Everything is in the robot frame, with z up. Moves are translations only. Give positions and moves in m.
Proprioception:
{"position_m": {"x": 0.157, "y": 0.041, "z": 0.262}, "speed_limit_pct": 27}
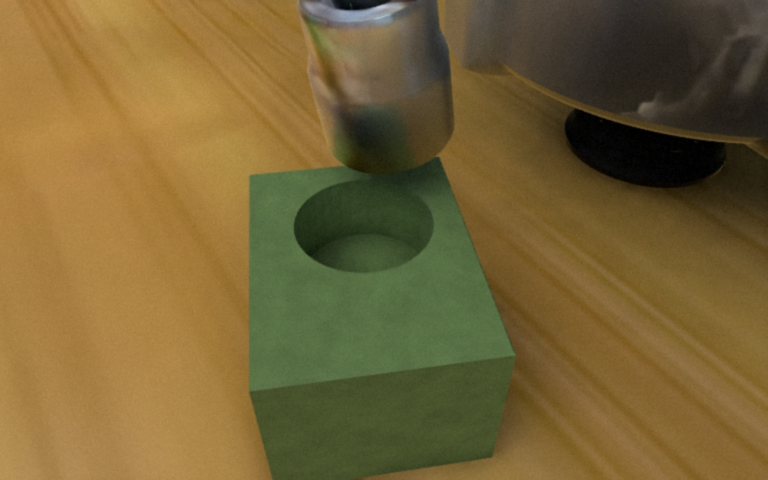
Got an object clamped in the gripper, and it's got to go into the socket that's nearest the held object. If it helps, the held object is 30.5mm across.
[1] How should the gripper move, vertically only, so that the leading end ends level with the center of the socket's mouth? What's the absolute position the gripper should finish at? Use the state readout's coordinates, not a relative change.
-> {"x": 0.157, "y": 0.041, "z": 0.250}
